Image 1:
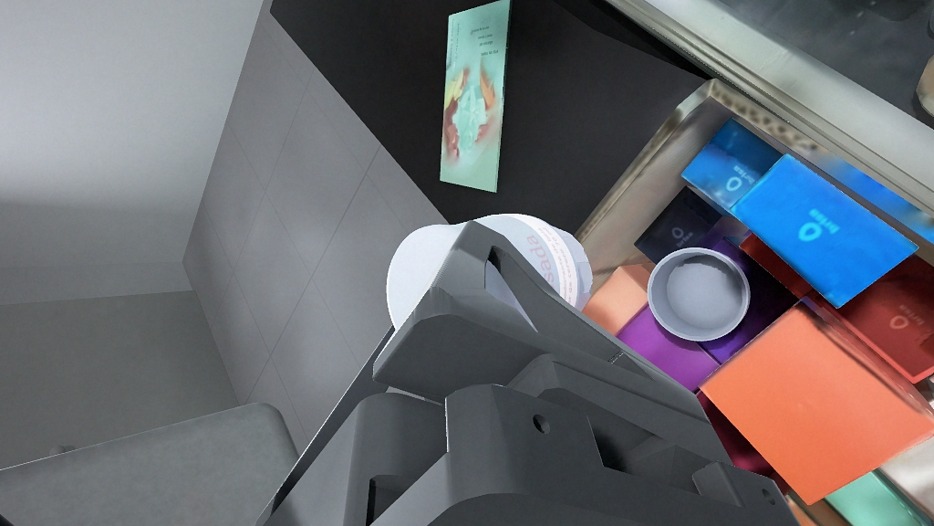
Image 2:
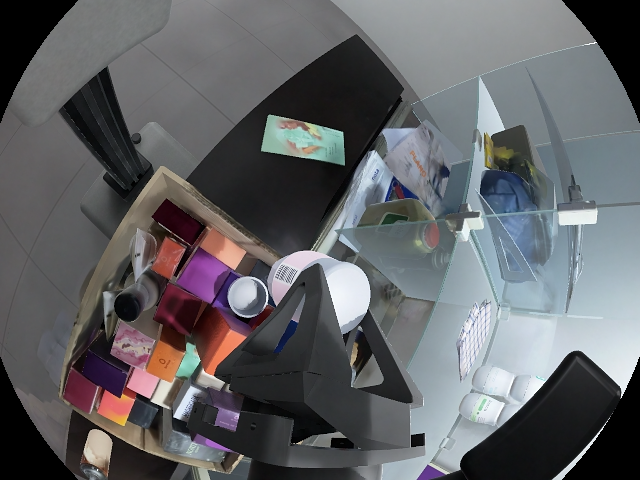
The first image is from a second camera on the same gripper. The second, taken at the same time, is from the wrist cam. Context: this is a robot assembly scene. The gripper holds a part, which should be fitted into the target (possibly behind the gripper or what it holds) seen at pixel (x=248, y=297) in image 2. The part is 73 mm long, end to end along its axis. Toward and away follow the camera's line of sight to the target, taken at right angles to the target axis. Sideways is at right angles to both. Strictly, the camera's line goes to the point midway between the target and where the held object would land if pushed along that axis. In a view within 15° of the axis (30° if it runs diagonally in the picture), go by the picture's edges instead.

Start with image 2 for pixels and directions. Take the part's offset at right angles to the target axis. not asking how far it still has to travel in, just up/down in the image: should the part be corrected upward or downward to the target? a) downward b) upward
a
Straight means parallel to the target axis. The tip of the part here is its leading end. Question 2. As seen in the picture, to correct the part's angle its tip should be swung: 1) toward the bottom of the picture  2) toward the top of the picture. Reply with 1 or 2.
1
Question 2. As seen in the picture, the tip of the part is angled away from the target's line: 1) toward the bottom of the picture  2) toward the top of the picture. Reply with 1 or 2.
2
